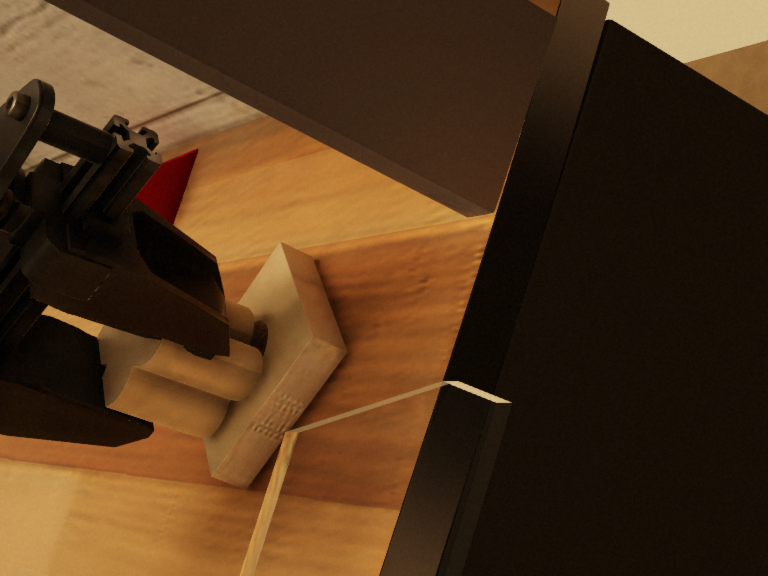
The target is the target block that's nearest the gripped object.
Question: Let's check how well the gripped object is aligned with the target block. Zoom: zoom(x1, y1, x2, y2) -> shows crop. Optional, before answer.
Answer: zoom(0, 116, 460, 576)
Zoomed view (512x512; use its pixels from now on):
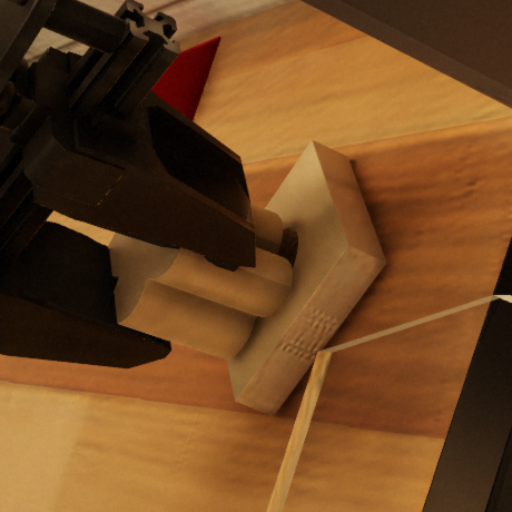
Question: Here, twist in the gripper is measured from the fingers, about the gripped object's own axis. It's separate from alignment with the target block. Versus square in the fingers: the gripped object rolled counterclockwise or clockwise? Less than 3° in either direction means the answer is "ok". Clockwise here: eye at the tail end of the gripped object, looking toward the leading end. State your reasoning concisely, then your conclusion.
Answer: Across its leading end, its midline runs from (216, 325) to (287, 245)
Square in the fingers, that would run from (216, 324) to (288, 245)
So it's rolled about 1° counterclockwise
Answer: ok
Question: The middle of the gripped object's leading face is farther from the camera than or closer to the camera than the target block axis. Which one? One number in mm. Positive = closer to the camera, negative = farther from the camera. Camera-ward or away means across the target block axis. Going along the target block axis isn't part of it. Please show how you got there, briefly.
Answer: Leading end at (251, 285), target block at (274, 266)
Gap along the axis ≈ 2.2 mm
Pushed straight on, it lands at (260, 289)
Its miss has a component of 3.8 px farther from the camera
Scale that way ≈ 1.84 px/mm
Offset = 3.8 / 1.84 = 2.1 mm
Answer: -2.1
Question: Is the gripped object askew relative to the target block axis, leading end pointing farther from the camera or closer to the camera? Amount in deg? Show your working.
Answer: If it were straight, the gripped object would be seen about 68° from end-on
It's seen about 61° from end-on
Its tail end leans 68 - 61 = 7° closer to the camera, so its leading end points farther from the camera
Answer: Farther, 7°
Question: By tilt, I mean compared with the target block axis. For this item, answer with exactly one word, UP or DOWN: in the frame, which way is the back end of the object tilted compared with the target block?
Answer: DOWN
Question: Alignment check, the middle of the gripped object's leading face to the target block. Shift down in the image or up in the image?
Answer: Up
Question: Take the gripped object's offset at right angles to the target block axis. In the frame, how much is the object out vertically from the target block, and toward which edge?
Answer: 5.6 mm, toward the bottom edge
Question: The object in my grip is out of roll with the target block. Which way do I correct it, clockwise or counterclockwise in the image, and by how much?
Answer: Counterclockwise, by 11°.
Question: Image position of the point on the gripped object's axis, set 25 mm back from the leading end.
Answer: (148, 249)
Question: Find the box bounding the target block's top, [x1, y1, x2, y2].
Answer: [210, 134, 348, 407]
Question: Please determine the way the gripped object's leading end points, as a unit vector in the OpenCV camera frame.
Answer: [0.77, 0.32, 0.55]
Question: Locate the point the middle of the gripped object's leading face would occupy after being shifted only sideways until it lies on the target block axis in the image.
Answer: (265, 262)
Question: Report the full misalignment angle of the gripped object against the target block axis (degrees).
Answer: 8°
